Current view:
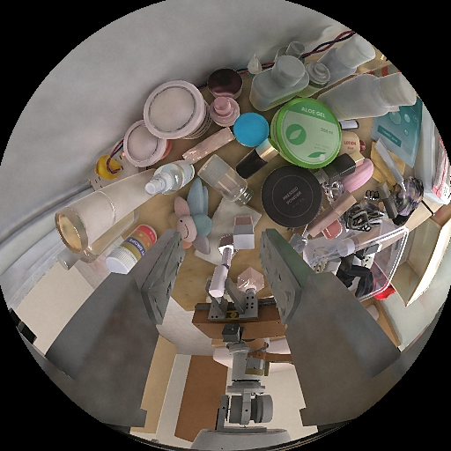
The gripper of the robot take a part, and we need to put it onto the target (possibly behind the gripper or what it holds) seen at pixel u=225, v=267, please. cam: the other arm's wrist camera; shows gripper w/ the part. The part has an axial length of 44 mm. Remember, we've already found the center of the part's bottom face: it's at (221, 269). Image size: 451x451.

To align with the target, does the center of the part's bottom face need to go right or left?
Right
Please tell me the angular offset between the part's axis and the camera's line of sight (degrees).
46.5°
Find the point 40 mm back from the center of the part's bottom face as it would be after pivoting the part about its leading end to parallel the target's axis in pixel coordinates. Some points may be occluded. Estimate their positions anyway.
(218, 291)
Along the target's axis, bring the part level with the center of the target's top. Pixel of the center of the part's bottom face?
(221, 268)
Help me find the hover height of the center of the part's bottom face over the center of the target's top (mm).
3.0 mm
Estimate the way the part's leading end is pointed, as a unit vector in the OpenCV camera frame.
[0.15, -0.49, 0.86]
